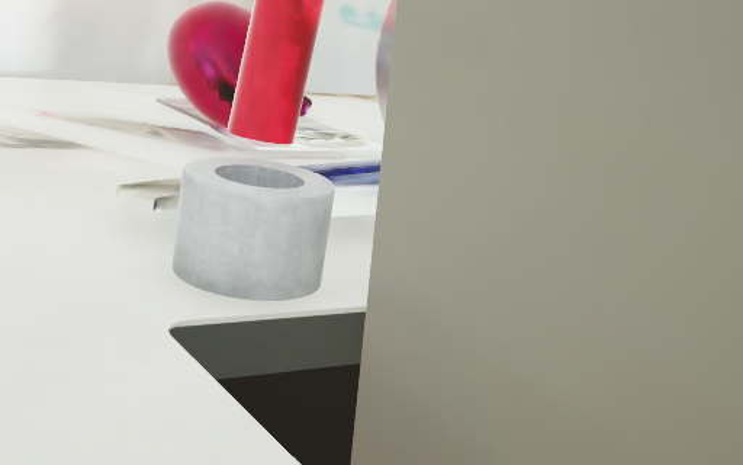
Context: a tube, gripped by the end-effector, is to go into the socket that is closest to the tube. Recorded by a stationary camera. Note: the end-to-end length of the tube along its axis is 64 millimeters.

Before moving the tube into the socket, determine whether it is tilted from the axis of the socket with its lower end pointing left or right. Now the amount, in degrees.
Left, 7°

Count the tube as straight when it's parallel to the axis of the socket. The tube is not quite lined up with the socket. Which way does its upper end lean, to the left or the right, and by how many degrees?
To the right, 7°

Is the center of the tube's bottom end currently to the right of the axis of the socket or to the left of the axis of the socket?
Left

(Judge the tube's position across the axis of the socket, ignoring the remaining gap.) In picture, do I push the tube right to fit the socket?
Yes

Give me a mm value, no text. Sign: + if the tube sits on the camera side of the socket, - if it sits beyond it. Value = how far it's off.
-3

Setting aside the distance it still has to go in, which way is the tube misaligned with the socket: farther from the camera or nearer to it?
Farther

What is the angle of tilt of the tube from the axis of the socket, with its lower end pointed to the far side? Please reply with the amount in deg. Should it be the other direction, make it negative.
-4

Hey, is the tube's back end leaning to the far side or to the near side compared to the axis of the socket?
Far side

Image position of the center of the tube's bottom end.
[259, 139]

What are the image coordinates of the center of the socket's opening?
[259, 176]

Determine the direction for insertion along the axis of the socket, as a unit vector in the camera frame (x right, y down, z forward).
[-0.16, 0.95, 0.27]

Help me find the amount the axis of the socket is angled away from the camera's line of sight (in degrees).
76°

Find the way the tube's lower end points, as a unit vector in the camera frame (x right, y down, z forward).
[-0.27, 0.94, 0.19]

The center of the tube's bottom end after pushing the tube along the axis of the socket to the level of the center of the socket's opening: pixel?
[255, 172]
